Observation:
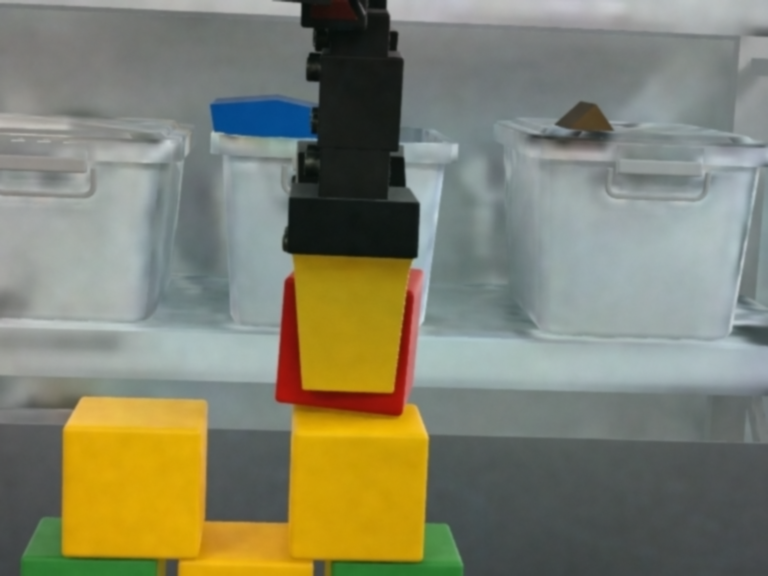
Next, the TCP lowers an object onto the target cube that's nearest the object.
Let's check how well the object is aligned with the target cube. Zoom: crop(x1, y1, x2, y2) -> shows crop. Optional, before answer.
crop(210, 290, 470, 550)
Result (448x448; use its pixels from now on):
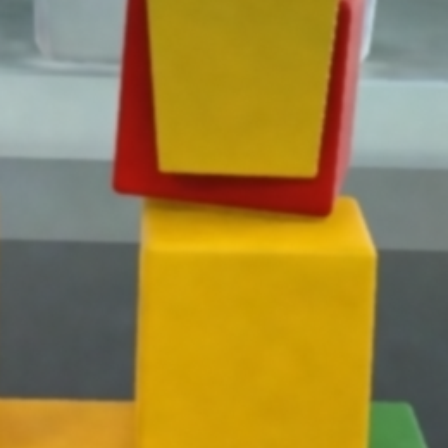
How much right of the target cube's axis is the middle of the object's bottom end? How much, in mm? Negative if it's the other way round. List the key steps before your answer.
Lower end at (234, 179), target cube at (255, 218)
Gap along the axis ≈ 1.7 mm
Pushed straight on, it lands at (233, 191)
Its miss has a component of 22.7 px left
Scale that way ≈ 7.31 px/mm
Offset = 22.7 / 7.31 = 3.1 mm
Answer: -3.1
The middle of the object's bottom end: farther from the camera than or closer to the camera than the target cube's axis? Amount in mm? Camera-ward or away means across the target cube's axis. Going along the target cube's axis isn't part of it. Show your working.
Lower end at (234, 179), target cube at (255, 218)
Gap along the axis ≈ 1.7 mm
Pushed straight on, it lands at (233, 191)
Its miss has a component of 26.3 px farther from the camera
Scale that way ≈ 1.69 px/mm
Offset = 26.3 / 1.69 = 15.6 mm
Answer: Farther, 15.6 mm
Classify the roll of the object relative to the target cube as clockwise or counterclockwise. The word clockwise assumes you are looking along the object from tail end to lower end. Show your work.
Across its lower end, its midline runs from (128, 167) to (340, 192)
Matched to the target cube, that would run from (126, 172) to (341, 187)
So it's rolled about 10° clockwise
Answer: Clockwise
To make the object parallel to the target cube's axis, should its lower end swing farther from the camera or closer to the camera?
Closer
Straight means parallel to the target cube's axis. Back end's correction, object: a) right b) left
b
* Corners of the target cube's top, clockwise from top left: (141, 189), (357, 195), (378, 249), (143, 243)
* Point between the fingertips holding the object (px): (234, 139)
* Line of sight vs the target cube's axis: 76 degrees
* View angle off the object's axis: 75 degrees
